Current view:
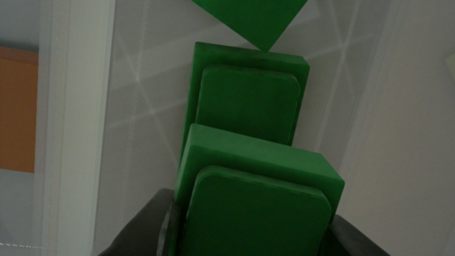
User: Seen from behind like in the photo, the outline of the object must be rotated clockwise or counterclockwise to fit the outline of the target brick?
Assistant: counterclockwise
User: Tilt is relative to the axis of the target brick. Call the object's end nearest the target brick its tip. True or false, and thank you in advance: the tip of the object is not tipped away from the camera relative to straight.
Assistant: False
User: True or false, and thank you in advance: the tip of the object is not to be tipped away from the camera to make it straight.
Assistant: True
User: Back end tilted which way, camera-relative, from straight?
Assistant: Toward the camera.
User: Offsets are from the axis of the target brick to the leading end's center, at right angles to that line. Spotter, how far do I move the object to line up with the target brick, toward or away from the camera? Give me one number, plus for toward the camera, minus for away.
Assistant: -5.2 mm
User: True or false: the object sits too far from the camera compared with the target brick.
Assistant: False
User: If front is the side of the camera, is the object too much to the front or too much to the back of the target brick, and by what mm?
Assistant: Too much to the front, 5.2 mm.
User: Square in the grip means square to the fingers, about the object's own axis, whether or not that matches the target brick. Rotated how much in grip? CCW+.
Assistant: -6°
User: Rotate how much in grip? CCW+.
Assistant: +6°
